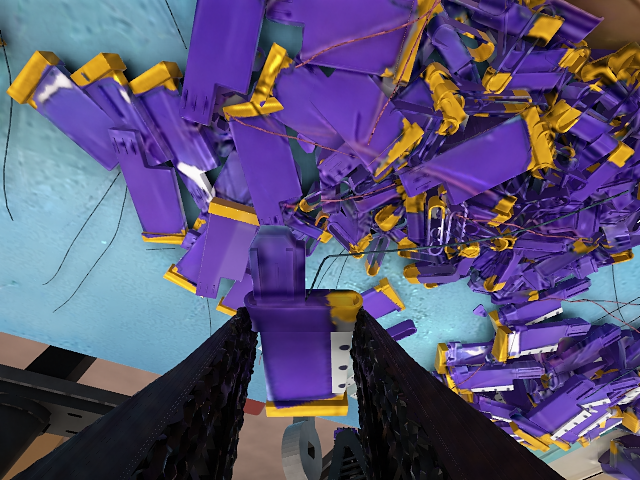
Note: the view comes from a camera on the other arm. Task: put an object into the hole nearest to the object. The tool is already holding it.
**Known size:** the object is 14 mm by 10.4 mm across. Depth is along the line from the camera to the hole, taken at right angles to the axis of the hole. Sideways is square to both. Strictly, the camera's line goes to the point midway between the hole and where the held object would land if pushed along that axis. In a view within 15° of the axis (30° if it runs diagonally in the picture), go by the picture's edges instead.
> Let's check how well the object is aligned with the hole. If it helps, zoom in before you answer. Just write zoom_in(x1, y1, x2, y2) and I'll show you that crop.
zoom_in(270, 380, 370, 480)
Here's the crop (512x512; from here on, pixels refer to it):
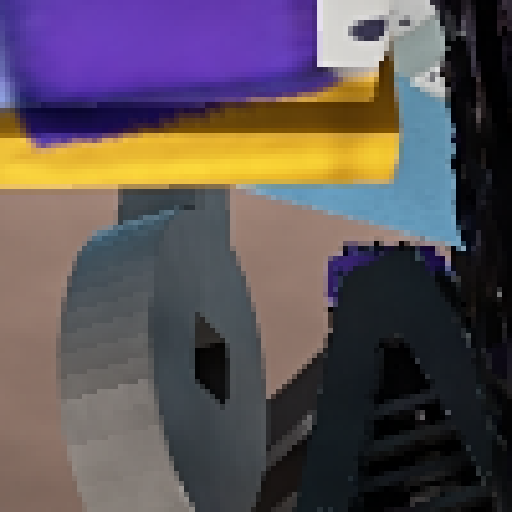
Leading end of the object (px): (331, 286)
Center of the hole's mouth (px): (211, 359)
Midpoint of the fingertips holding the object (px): (388, 269)
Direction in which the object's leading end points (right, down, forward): [-0.95, 0.16, 0.26]
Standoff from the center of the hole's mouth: 26 mm
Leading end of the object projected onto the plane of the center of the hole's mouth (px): (212, 317)
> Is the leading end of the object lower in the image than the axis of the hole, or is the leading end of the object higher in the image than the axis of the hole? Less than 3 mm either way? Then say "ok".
Higher
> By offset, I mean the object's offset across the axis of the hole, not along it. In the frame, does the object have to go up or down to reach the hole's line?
It has to go down in the frame.
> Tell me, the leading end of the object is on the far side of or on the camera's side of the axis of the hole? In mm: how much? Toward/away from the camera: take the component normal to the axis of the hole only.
Can't tell exactly from this view: somewhere between 4 mm to the camera's side and 6 mm to the far side. A closer look or another angle would help.
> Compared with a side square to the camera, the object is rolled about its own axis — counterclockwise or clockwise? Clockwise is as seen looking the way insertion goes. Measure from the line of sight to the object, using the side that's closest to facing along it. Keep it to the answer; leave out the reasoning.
Clockwise
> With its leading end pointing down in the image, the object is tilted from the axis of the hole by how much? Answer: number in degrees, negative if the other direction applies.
-13
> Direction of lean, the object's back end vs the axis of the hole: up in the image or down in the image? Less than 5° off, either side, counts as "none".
Down
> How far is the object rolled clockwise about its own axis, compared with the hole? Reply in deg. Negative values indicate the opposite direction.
-3
